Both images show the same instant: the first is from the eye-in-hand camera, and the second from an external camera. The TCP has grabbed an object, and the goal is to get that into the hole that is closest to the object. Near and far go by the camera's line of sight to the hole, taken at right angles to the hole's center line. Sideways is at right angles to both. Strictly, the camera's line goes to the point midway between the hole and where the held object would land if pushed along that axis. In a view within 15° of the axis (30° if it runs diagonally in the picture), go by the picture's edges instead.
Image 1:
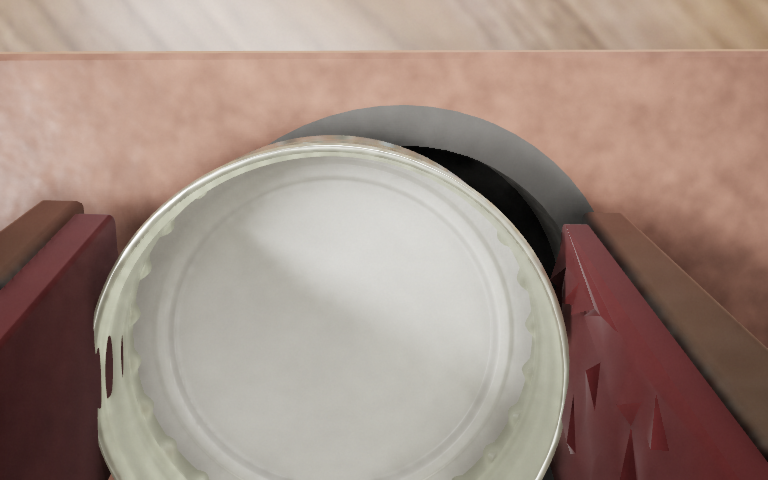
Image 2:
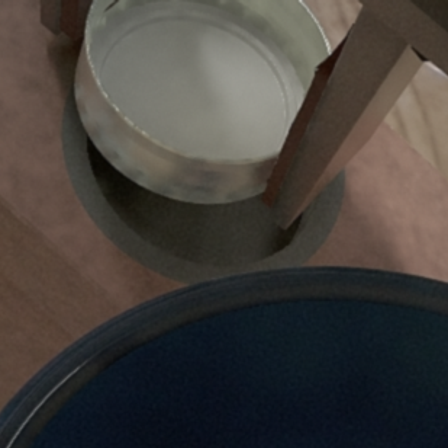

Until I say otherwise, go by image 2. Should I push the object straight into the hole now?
No. Tilt the object's tail end 6° to the right and 3° toward the viewer, pivoting on its leading end. Shift the object 6.3 mm to the right and 3.6 mm toward the viewer. Then guide it straight in.
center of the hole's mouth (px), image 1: (398, 342)
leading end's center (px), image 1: (334, 334)
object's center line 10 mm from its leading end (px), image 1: (331, 370)
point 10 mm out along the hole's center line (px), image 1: (416, 379)
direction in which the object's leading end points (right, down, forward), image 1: [-0.03, -0.20, 0.98]
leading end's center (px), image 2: (193, 101)
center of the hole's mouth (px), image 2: (208, 149)
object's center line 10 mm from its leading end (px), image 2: (208, 65)
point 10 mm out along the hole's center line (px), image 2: (228, 122)
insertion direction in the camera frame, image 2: [-0.38, 0.34, 0.86]
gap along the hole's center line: 3.6 mm
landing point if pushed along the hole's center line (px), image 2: (186, 111)
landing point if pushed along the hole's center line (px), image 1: (331, 322)
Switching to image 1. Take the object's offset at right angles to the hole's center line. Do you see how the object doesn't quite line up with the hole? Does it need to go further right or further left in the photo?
It needs to go further right.
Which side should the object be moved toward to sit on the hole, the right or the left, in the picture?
right
